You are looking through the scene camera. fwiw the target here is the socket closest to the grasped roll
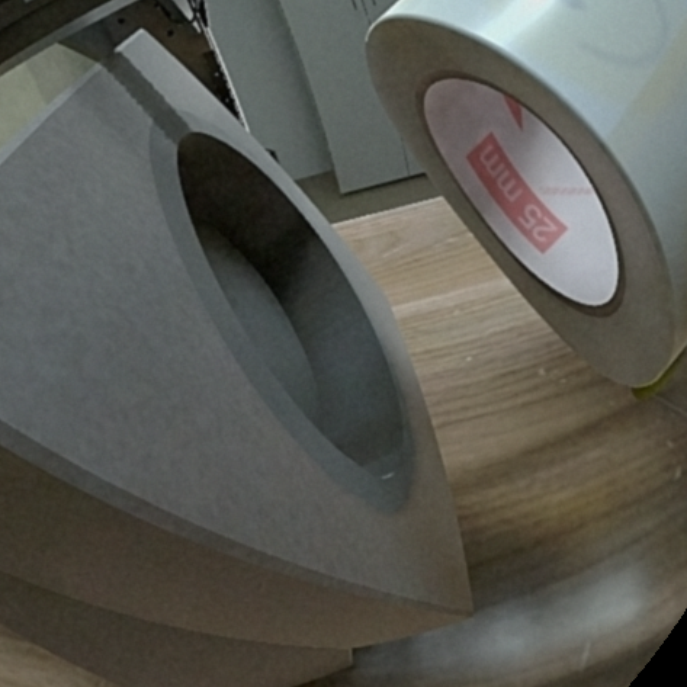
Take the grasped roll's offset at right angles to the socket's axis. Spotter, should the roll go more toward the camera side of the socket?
No
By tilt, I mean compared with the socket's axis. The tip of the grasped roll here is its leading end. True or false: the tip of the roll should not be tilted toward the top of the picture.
False
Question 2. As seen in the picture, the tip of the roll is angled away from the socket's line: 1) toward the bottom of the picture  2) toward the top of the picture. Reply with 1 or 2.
1
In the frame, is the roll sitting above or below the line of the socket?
Below
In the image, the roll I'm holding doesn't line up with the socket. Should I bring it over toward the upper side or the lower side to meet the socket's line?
upper
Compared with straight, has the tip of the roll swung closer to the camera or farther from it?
closer
